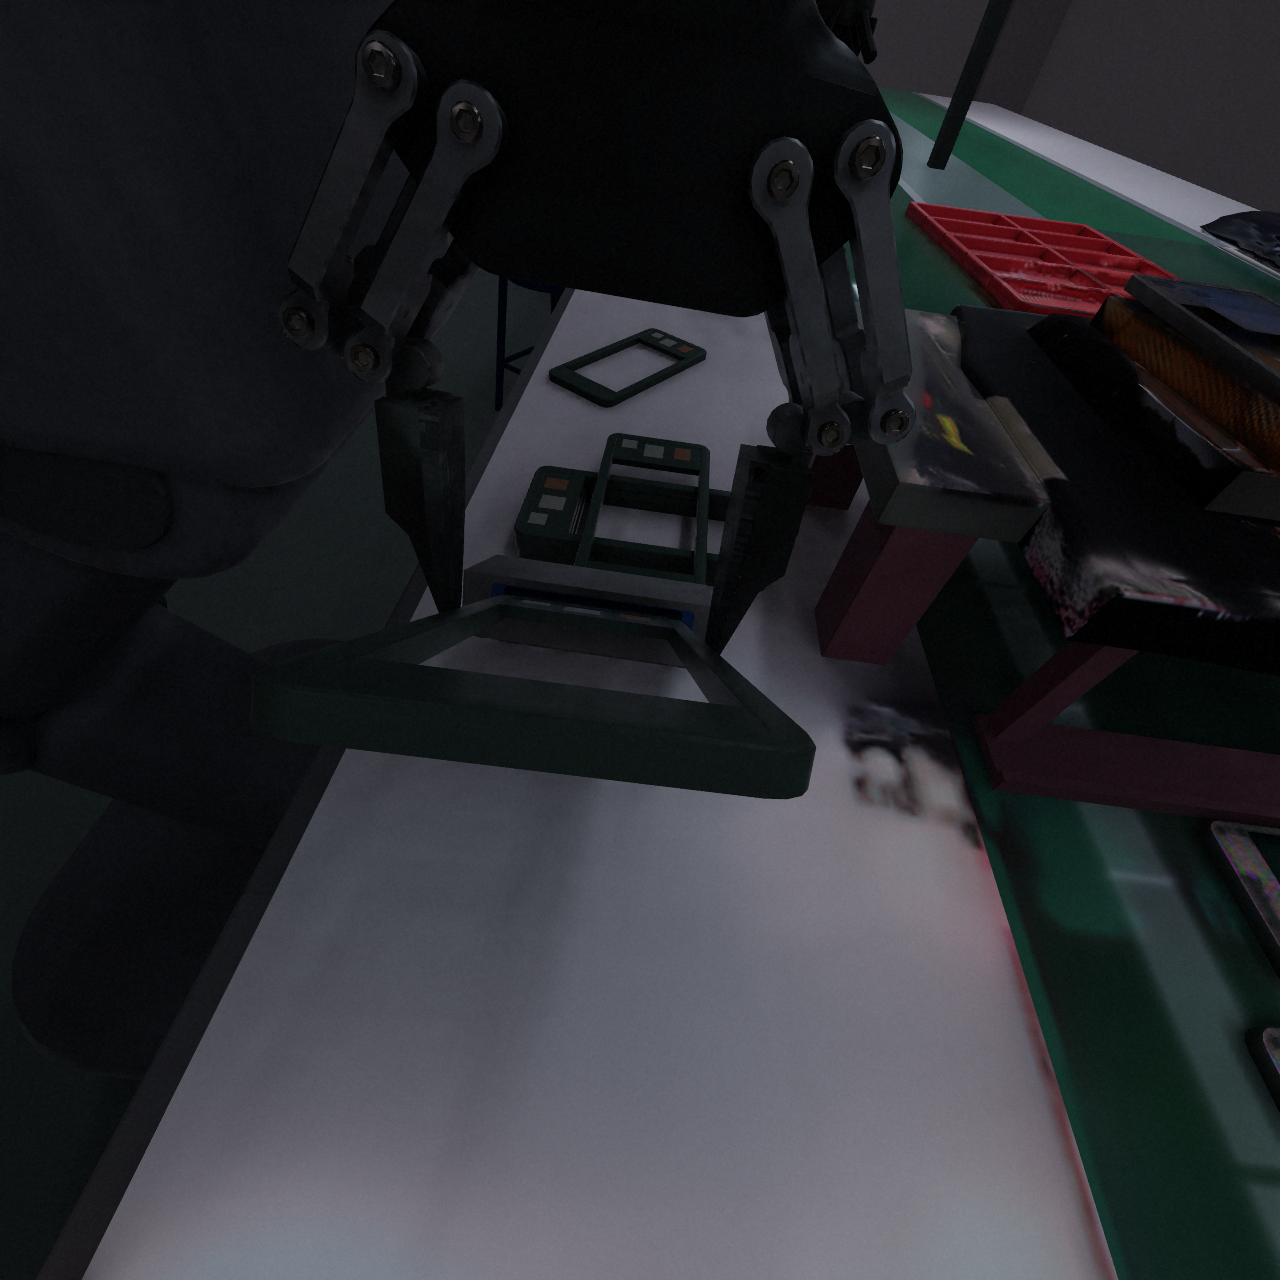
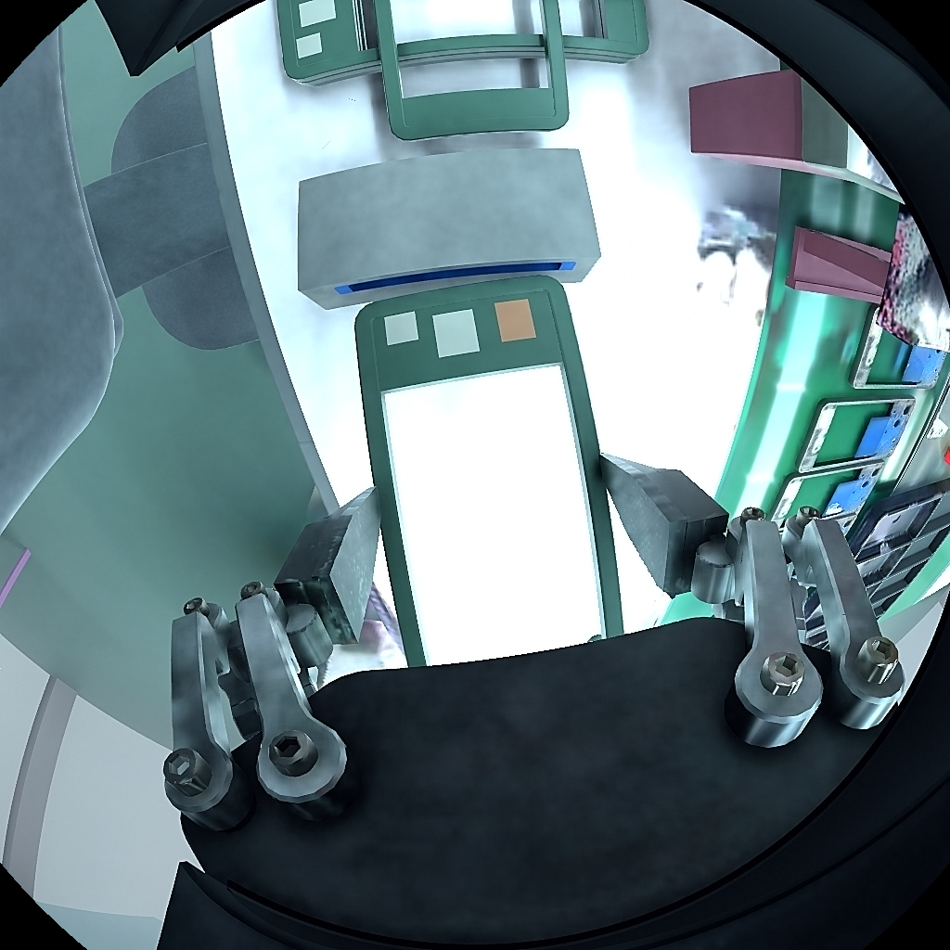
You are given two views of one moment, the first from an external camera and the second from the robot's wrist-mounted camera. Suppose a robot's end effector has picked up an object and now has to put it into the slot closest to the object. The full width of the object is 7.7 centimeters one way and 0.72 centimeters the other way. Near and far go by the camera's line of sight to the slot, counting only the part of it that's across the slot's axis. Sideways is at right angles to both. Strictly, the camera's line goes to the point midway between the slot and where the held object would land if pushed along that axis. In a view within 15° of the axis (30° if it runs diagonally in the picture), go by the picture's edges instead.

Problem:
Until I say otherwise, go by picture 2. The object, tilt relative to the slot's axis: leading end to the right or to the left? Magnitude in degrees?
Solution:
4 degrees left

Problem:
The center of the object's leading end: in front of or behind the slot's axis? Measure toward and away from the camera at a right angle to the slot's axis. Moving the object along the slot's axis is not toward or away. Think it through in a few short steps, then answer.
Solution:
Picture 2: leading end at (456, 289), slot at (454, 273)
Picture 1: leading end at (590, 615), slot at (592, 607)
Let g be the gap along the axis, d the offset away from picture 2's camera, and s the offset to the right in picture 2
s ≈ 0.3 mm
In picture 2 it looks 5.9 mm out along the axis: 0.94 g + 0.35 d = 5.9
In picture 1 it looks 3.2 mm out along the axis: 0.26 g + 0.91 d - 0.32 s = 3.2
Solving: g = 5.5 mm, d = 2.0 mm
Final answer: Behind

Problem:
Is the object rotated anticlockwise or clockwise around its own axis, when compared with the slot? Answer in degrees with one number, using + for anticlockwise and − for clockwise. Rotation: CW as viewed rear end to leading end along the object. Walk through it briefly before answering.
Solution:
Across its leading end, its midline runs from (364, 306) to (549, 277)
Matched to the slot, that would run from (364, 307) to (549, 276)
So it's rolled about 0°
Final answer: 0

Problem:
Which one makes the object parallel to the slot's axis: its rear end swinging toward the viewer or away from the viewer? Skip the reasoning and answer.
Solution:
Away
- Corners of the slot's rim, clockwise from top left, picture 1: (504, 585), (682, 611), (679, 629), (502, 603)
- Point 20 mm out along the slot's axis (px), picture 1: (586, 619)
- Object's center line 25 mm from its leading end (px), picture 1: (588, 621)
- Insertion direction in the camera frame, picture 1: [0.04, -0.29, 0.96]
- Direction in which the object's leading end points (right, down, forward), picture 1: [-0.05, -0.14, 0.99]
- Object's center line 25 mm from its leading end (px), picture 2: (467, 351)
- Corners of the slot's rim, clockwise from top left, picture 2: (347, 285), (562, 262), (558, 269), (353, 291)
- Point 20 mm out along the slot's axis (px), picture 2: (459, 325)
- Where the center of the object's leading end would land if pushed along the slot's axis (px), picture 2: (455, 275)
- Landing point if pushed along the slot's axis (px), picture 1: (592, 612)
